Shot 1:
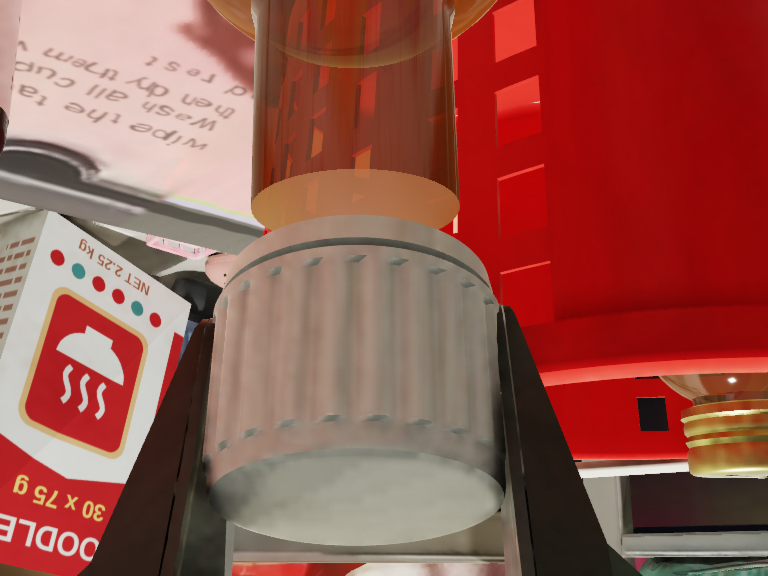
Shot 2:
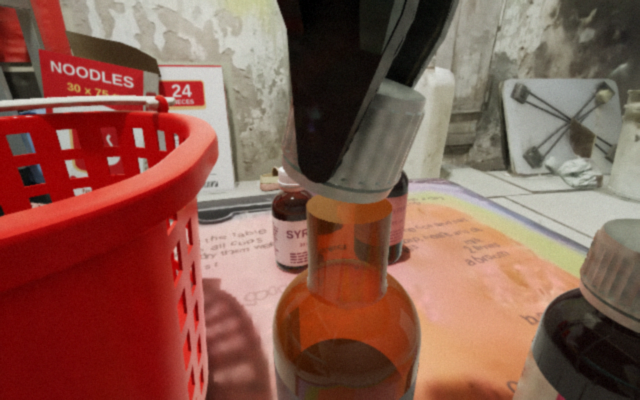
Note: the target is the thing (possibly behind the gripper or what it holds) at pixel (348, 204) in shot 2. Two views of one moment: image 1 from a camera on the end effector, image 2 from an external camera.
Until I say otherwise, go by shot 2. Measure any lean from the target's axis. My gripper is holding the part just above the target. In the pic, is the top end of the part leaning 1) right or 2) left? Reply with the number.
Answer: 1
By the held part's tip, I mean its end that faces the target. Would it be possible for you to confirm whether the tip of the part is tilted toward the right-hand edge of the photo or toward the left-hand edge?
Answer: It is tilted toward the left-hand edge.
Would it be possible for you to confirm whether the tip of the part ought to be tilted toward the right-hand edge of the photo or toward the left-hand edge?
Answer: It ought to be tilted toward the right-hand edge.
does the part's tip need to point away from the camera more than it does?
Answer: no
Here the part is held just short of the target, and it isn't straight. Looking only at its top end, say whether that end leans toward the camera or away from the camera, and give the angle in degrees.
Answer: Toward the camera, 7°
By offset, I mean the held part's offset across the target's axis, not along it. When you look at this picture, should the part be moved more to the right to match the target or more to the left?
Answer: right
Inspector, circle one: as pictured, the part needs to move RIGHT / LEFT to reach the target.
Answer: Right
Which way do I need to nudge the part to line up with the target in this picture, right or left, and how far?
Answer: Right, 3.6 mm
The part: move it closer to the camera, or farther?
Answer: Closer
